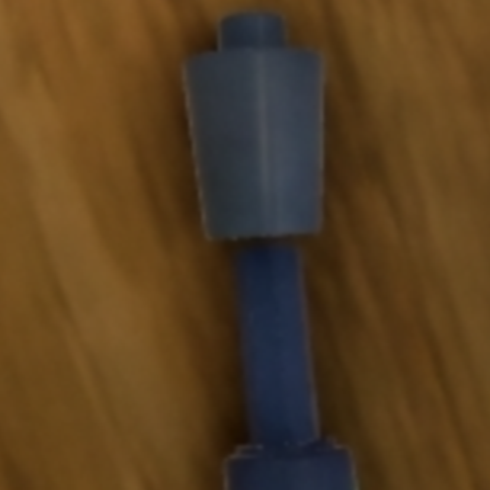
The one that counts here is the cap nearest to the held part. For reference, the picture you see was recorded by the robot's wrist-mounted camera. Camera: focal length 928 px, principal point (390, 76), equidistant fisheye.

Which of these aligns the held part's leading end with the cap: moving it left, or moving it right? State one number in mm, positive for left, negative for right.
0.3
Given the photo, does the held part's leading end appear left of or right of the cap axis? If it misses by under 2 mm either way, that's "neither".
neither
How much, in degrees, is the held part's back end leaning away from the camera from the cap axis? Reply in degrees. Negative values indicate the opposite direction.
-12
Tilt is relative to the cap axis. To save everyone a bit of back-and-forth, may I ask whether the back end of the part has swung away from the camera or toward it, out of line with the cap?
Toward
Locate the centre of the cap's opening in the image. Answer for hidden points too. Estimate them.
(263, 235)
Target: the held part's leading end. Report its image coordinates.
(267, 251)
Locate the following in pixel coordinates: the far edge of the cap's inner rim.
(263, 234)
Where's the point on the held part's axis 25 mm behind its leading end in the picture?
(285, 441)
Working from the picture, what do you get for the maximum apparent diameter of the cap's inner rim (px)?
103 px
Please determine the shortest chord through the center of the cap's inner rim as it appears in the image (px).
2 px
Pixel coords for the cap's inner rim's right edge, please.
(316, 232)
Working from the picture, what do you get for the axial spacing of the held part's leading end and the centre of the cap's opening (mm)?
2.1 mm
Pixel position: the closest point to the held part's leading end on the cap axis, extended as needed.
(264, 252)
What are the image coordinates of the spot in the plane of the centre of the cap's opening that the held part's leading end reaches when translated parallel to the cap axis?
(266, 234)
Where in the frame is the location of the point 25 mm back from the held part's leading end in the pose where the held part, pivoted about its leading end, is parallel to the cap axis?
(282, 436)
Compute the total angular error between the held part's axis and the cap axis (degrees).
12°
